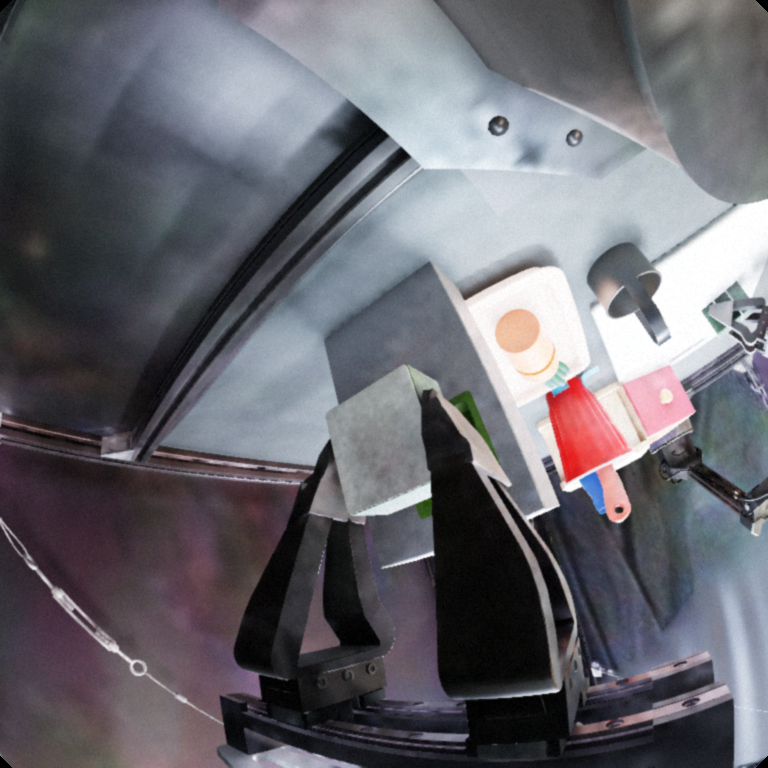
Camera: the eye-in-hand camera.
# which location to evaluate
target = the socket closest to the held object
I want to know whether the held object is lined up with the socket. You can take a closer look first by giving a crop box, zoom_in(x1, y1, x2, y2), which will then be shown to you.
zoom_in(370, 340, 610, 580)
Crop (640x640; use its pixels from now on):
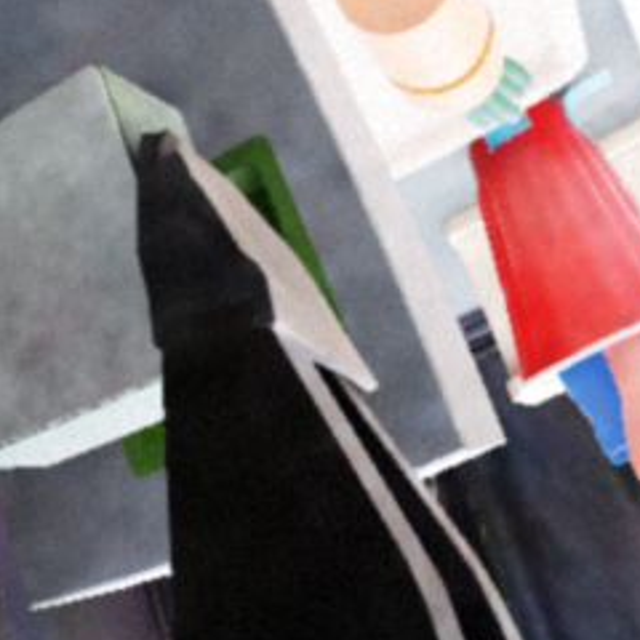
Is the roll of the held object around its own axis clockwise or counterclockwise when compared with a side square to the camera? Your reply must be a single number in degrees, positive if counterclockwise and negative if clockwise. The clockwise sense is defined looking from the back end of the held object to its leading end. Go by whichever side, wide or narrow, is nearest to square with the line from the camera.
34
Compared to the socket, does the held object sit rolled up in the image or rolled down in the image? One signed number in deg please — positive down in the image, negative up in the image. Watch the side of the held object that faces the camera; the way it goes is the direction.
1
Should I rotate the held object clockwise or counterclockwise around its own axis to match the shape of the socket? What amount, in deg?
1° counterclockwise
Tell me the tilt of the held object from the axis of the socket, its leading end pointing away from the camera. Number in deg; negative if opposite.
0
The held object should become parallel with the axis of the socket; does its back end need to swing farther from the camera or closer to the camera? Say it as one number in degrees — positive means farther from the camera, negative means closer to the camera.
0
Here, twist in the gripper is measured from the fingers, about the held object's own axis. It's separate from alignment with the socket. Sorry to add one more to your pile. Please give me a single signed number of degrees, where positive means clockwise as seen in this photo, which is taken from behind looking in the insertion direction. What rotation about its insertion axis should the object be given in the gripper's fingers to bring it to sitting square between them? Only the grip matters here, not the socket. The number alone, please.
4
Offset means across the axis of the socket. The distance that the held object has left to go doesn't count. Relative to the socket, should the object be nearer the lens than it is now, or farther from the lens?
Farther
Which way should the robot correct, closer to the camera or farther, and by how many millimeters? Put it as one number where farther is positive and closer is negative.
+6.9 mm
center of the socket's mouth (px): [200, 308]
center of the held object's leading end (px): [112, 291]
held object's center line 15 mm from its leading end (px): [46, 276]
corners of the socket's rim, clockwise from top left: [82, 254], [253, 159], [337, 368], [145, 452]
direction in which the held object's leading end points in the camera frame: [0.59, 0.26, 0.77]
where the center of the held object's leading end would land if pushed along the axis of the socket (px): [236, 317]
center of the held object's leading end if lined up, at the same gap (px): [71, 279]
